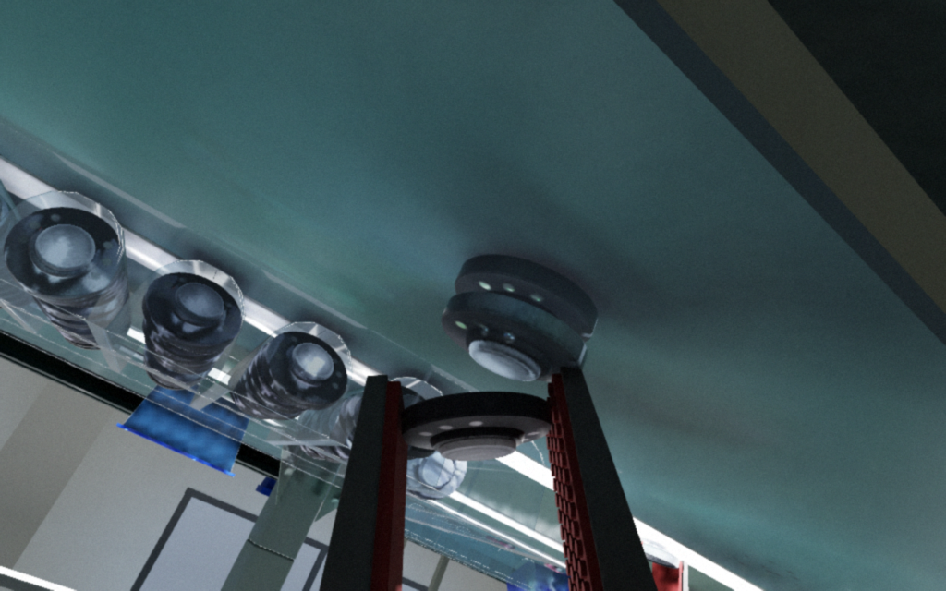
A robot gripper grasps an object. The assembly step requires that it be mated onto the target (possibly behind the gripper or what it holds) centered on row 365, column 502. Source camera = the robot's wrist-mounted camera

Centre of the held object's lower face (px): (475, 412)
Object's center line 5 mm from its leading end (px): (476, 433)
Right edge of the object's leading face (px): (549, 410)
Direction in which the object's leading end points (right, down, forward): [-0.06, -0.90, 0.42]
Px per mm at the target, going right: 4.2
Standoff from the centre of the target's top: 12 mm
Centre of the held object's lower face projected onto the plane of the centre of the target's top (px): (493, 368)
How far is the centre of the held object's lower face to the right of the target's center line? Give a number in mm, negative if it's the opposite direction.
-2
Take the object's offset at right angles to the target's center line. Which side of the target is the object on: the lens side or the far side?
the far side
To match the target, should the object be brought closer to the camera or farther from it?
Closer
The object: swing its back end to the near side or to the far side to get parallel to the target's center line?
Far side
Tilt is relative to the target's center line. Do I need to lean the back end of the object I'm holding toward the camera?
No.
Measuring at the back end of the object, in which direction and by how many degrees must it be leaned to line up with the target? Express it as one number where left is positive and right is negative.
+25°
